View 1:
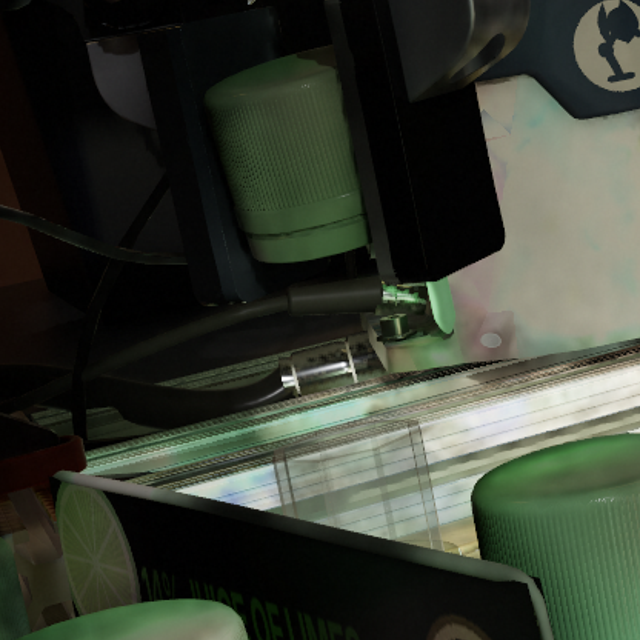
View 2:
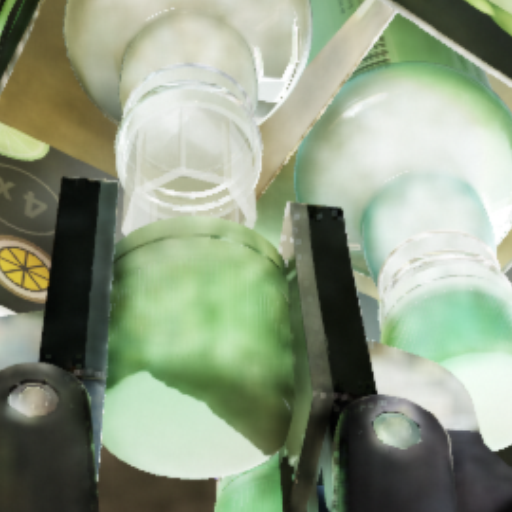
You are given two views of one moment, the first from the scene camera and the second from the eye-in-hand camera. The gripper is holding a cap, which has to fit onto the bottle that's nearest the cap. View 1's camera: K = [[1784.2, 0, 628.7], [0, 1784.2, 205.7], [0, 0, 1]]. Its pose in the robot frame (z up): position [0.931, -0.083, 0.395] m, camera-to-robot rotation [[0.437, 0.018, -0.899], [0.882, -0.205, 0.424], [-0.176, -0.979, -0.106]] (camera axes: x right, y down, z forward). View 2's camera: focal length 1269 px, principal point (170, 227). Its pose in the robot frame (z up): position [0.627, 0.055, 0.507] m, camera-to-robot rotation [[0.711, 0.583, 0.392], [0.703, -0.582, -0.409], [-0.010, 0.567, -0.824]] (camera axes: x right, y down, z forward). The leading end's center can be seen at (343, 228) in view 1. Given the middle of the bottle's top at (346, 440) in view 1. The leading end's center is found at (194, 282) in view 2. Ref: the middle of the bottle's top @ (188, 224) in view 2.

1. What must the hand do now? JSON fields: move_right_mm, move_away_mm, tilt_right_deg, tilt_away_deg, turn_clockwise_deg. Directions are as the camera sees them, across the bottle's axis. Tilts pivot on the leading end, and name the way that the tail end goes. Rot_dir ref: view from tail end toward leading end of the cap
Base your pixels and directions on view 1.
{"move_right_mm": -5.0, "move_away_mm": -7.6, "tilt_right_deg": 6, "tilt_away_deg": 9, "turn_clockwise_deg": 0}
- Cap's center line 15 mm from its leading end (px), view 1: (311, 123)
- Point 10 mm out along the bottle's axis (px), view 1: (331, 366)
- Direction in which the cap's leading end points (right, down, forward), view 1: [0.24, 0.93, 0.27]
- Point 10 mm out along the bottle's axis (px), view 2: (189, 262)
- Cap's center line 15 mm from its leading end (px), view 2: (193, 371)
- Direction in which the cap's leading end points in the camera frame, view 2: [0.02, -0.71, 0.71]
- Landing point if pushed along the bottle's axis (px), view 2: (193, 173)
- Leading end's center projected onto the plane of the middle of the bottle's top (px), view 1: (381, 421)

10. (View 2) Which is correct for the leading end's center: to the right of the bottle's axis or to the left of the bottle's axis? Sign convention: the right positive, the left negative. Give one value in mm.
+1

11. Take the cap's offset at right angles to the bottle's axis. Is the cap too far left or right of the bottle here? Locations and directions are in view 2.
right
